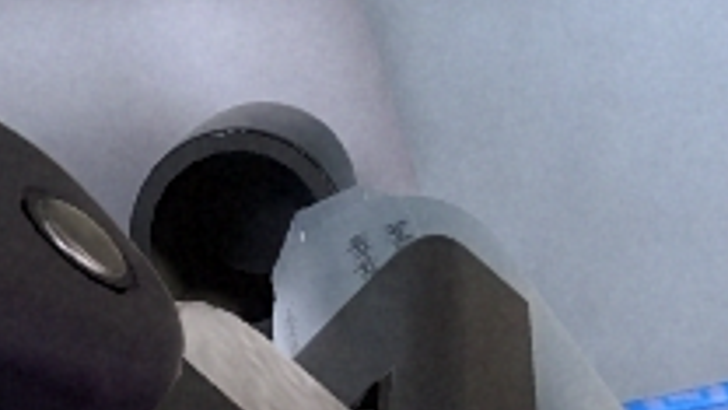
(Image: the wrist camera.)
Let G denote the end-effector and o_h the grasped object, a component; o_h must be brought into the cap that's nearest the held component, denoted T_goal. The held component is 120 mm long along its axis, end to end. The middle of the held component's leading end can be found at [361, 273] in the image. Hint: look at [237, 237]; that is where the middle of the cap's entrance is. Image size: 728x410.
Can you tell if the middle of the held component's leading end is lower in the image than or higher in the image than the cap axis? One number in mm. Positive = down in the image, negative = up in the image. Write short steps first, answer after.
Leading end at [361, 273], cap at [237, 237]
Gap along the axis ≈ 28.3 mm
Pushed straight in, it lands at [376, 227]
Its miss has a component of 10.3 px up in the image
Scale that way ≈ 9.83 px/mm
Offset = 10.3 / 9.83 = 1.0 mm
Answer: -1.0
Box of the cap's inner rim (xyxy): [150, 150, 325, 324]
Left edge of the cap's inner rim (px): [148, 238]
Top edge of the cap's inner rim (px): [237, 149]
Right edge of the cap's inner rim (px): [326, 237]
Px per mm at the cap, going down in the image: 9.8
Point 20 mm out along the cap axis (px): [217, 270]
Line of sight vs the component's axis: 10°
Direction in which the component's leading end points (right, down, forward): [-0.13, -0.07, 0.99]
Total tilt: 7°
